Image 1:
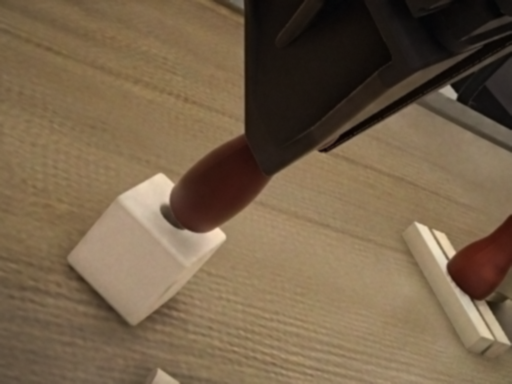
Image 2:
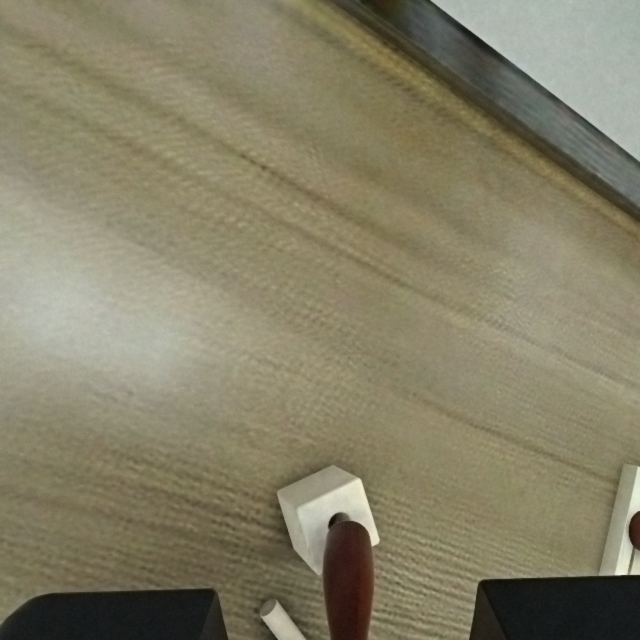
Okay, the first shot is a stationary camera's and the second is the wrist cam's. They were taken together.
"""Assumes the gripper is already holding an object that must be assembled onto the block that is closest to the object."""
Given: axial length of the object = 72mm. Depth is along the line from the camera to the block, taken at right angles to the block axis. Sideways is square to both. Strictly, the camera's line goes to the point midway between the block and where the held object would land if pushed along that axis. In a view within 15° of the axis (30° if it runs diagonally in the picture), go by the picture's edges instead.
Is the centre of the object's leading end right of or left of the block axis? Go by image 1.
right
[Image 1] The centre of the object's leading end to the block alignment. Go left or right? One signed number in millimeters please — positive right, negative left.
-2.3
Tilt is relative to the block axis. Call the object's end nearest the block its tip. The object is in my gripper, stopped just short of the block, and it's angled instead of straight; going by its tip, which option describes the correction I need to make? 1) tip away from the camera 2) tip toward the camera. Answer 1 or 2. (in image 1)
2
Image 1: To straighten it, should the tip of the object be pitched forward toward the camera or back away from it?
The tip should be pitched forward toward the camera.
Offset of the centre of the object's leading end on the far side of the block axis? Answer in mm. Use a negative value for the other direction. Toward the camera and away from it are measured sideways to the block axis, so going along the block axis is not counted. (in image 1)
-1.2
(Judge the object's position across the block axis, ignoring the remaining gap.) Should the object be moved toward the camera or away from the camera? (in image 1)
away from the camera
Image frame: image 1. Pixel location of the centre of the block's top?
[175, 216]
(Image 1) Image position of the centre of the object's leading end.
[195, 206]
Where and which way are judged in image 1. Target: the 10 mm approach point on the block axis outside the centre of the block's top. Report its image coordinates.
[195, 193]
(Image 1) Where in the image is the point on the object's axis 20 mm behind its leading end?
[227, 180]
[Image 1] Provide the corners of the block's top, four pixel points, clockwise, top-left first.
[117, 194], [162, 170], [229, 236], [190, 267]
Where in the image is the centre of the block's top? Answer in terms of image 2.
[340, 526]
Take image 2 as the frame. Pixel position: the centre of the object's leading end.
[348, 539]
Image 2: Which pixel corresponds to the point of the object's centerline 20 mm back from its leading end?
[349, 576]
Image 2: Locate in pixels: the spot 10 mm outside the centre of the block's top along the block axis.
[351, 534]
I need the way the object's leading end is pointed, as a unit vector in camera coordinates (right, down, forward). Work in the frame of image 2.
[0.03, -0.20, 0.98]
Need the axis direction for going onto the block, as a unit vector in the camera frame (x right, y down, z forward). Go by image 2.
[-0.38, 0.08, 0.92]
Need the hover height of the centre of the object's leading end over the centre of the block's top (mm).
7.3
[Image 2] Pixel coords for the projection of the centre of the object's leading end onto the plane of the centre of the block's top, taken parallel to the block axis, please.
[340, 532]
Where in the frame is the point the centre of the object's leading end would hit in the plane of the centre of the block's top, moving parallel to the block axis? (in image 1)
[180, 222]
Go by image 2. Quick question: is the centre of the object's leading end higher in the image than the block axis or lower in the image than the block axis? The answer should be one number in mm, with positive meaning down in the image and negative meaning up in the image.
2.0
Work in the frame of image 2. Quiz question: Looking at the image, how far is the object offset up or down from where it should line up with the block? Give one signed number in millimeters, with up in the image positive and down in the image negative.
-2.0 mm
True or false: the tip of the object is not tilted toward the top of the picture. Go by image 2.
False
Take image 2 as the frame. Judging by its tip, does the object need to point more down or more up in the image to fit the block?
down
